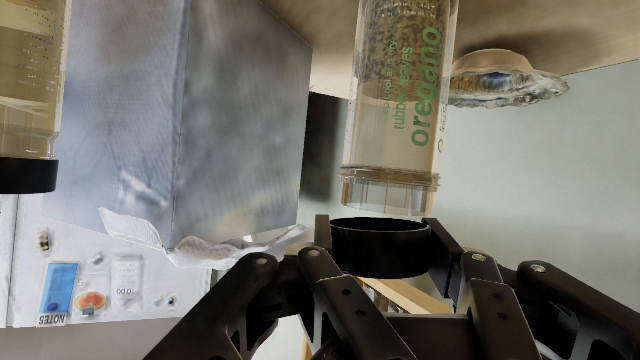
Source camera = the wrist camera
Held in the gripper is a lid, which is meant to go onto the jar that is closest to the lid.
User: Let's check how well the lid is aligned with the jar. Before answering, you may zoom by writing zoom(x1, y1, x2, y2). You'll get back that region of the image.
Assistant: zoom(310, 140, 490, 320)
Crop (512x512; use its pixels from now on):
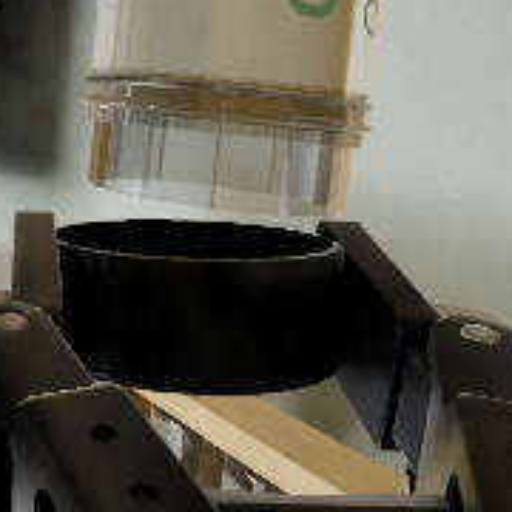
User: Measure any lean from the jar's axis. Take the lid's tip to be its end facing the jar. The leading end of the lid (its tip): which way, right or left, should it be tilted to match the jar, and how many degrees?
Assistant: Right, 5°
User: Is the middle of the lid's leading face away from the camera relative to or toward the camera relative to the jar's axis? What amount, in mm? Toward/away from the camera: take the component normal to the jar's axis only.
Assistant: Can't tell exactly from this view: somewhere between 12 mm toward and 12 mm away. A closer look or another angle would help.
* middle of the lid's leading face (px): (189, 236)
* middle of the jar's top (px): (212, 196)
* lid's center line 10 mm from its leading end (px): (188, 295)
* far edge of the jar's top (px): (212, 186)
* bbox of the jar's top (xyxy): [88, 179, 343, 217]
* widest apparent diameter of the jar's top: 257 px
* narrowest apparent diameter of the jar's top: 22 px
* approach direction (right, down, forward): [0.11, -0.99, -0.02]
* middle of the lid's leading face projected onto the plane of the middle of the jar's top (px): (193, 196)
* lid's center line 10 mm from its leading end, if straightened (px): (182, 294)
